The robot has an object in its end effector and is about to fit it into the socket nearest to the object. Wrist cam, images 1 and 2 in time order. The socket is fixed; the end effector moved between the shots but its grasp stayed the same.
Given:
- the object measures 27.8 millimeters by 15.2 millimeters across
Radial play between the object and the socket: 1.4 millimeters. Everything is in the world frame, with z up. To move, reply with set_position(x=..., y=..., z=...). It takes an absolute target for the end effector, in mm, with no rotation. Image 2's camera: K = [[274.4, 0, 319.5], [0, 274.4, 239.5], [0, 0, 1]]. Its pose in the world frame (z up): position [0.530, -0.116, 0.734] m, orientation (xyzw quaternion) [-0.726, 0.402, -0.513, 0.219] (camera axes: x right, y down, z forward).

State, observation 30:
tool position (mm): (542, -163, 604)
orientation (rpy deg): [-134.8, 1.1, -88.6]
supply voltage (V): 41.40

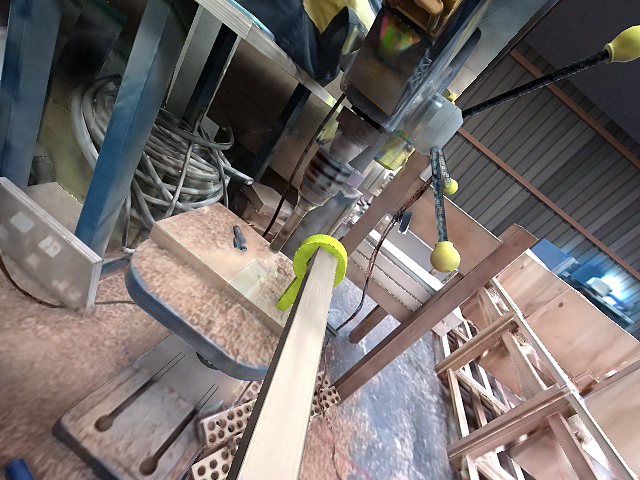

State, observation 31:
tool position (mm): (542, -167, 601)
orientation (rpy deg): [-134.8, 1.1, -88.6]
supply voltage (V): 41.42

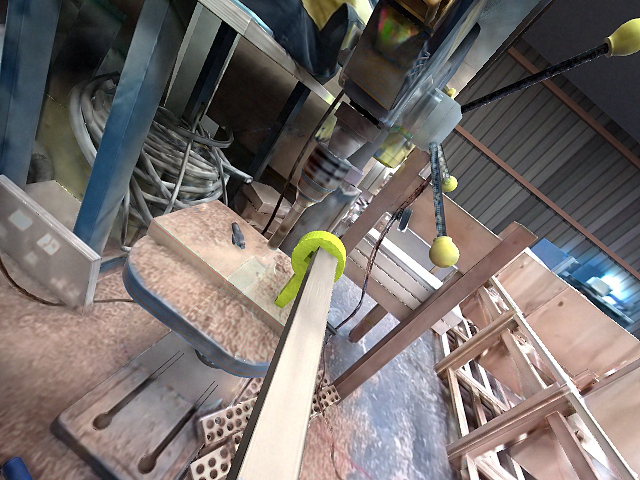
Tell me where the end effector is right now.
(542, -167, 601)
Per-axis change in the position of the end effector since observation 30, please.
(0, -4, -3)
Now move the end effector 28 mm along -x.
set_position(x=514, y=-167, z=601)
